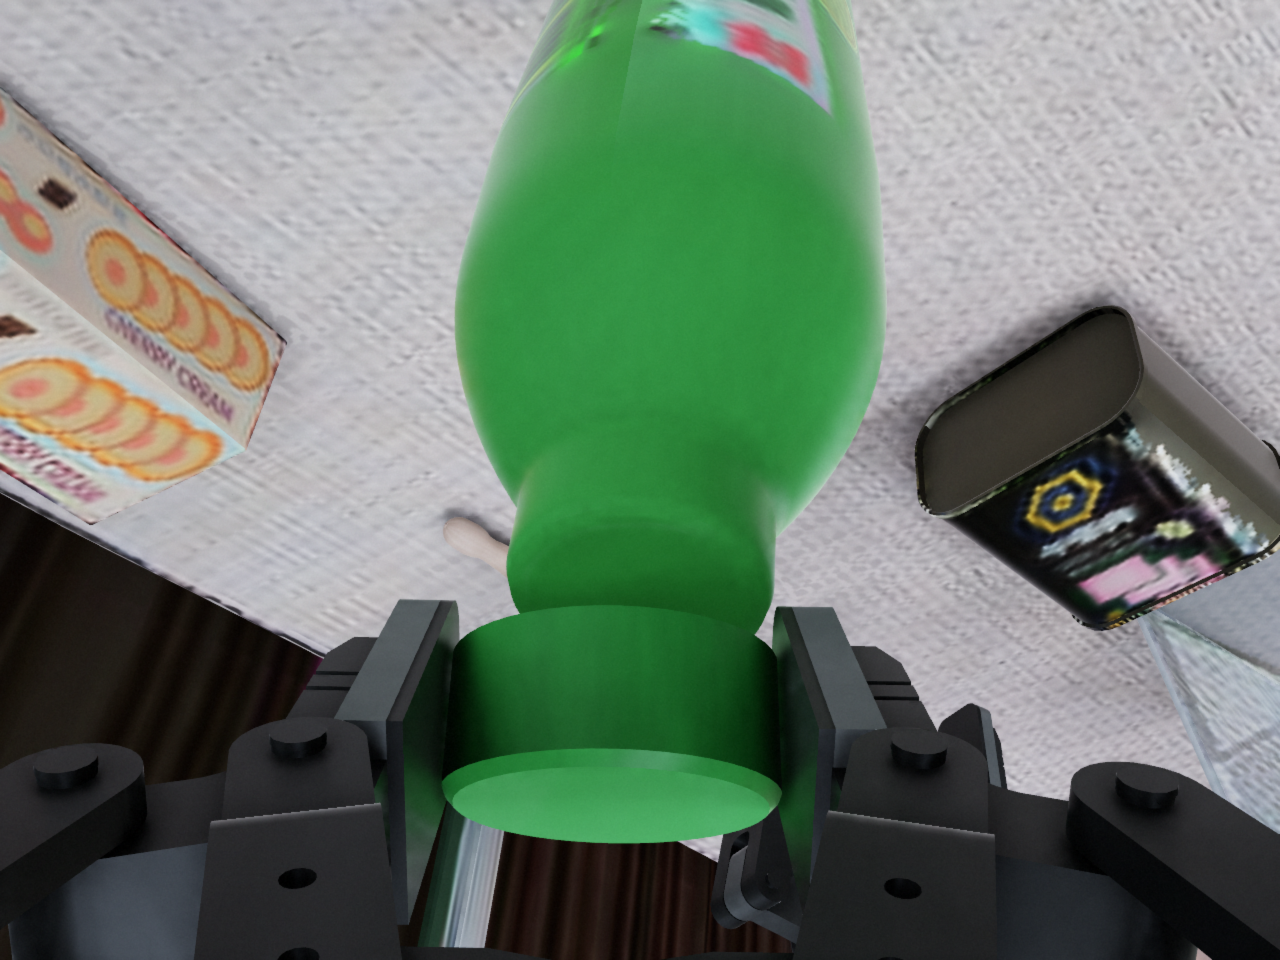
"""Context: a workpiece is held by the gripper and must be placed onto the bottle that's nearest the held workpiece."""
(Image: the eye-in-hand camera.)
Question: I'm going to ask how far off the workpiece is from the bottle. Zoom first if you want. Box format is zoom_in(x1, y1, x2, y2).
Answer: zoom_in(360, 370, 930, 940)
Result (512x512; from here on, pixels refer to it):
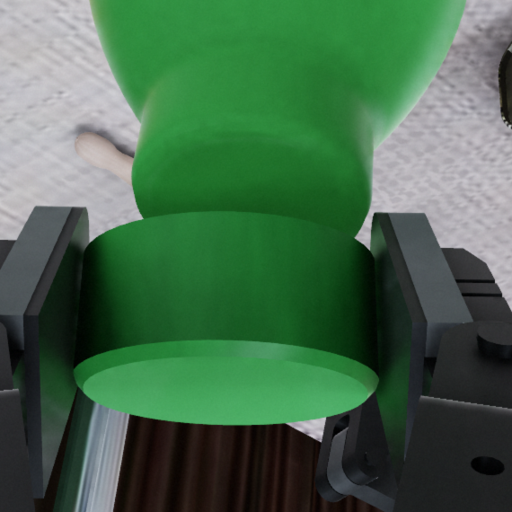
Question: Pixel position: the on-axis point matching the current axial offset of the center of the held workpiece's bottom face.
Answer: [243, 250]
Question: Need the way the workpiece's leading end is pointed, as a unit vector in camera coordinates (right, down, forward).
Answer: [0.02, -0.88, 0.47]
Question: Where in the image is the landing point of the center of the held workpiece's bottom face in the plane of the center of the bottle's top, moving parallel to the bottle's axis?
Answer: [234, 220]
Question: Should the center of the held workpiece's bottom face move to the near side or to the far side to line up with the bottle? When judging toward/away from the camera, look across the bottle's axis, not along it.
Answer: Near side
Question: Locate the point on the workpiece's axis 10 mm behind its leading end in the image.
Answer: [227, 338]
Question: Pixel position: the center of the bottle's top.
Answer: [249, 204]
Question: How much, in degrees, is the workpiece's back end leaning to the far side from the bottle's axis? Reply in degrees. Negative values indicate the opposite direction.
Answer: 14
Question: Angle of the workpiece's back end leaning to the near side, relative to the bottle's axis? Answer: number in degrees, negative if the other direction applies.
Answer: -14
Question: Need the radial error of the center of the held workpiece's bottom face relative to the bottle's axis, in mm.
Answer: 4.6
